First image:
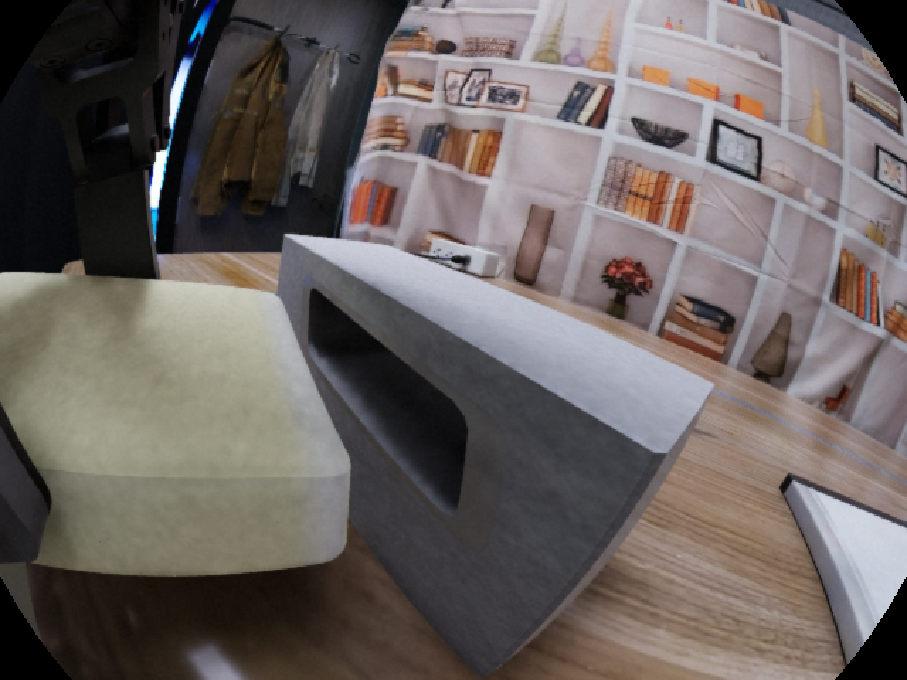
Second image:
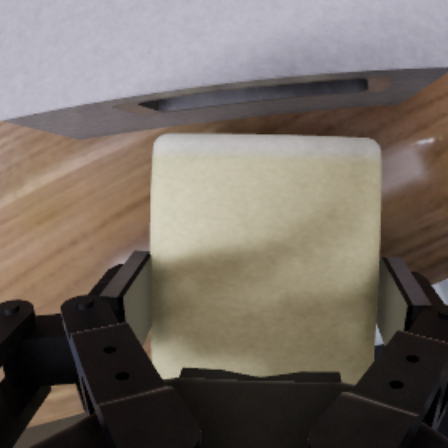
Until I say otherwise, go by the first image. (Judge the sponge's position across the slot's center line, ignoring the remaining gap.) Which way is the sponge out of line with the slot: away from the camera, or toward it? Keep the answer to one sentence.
It is out of line toward the camera.
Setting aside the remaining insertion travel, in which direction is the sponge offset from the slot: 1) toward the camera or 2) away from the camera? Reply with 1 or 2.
1
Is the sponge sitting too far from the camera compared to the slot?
No
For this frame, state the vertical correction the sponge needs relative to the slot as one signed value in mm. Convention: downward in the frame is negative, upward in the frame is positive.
+1.1 mm
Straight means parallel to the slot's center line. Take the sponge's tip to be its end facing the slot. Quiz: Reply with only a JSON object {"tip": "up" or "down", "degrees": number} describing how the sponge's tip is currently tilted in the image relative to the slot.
{"tip": "down", "degrees": 7}
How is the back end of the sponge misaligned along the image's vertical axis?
Tilted up
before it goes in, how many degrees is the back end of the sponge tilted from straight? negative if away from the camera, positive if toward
-4°
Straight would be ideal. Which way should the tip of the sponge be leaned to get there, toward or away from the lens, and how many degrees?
Away from the lens, 4°
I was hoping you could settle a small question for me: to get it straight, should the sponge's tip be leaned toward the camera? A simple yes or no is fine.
No
